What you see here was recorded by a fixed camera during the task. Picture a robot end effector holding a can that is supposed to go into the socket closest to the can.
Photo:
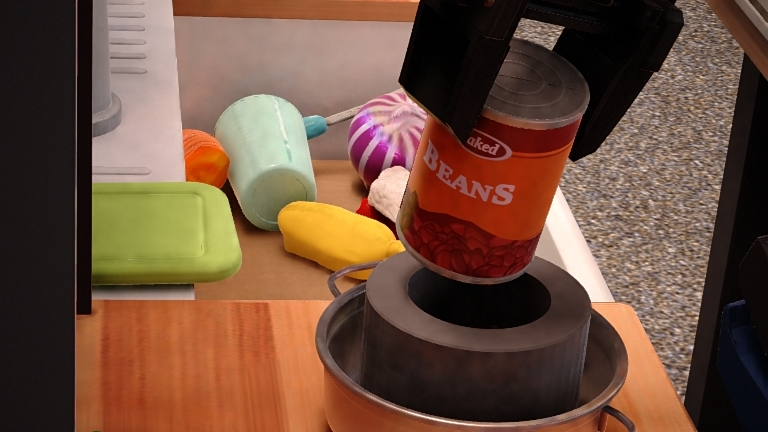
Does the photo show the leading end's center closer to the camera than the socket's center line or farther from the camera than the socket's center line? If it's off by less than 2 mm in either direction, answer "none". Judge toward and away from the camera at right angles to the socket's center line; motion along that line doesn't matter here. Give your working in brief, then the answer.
Leading end at (464, 238), socket at (478, 293)
Gap along the axis ≈ 17.1 mm
Pushed straight in, it lands at (459, 286)
Its miss has a component of 4.1 px farther from the camera
Scale that way ≈ 1.49 px/mm
Offset = 4.1 / 1.49 = 2.8 mm
Answer: Farther

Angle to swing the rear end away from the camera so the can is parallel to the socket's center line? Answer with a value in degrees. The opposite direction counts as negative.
+11

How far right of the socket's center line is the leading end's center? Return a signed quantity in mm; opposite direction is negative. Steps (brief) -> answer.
Leading end at (464, 238), socket at (478, 293)
Gap along the axis ≈ 17.1 mm
Pushed straight in, it lands at (459, 286)
Its miss has a component of 19.7 px left
Scale that way ≈ 3.19 px/mm
Offset = 19.7 / 3.19 = 6.2 mm
Answer: -6.2

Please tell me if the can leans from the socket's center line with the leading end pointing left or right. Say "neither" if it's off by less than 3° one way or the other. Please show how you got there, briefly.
Leading end at (464, 238)
50 mm back along its center line: (506, 108)
If it were straight, that would be at (480, 89)
The difference has a component of 28.1 px right
At about 3.38 px/mm, that's 28.1 / 3.38 = 8.3 mm
Its rear end leans asin(8.3 / 50) = 10° that way, so its leading end points left
Answer: Left
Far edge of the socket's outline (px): (482, 260)
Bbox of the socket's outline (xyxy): [406, 259, 551, 329]
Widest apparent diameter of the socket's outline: 145 px
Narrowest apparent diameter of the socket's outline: 68 px
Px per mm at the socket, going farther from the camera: 1.5
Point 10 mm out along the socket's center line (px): (482, 264)
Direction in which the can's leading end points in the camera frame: [-0.22, 0.77, 0.59]
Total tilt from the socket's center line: 14°
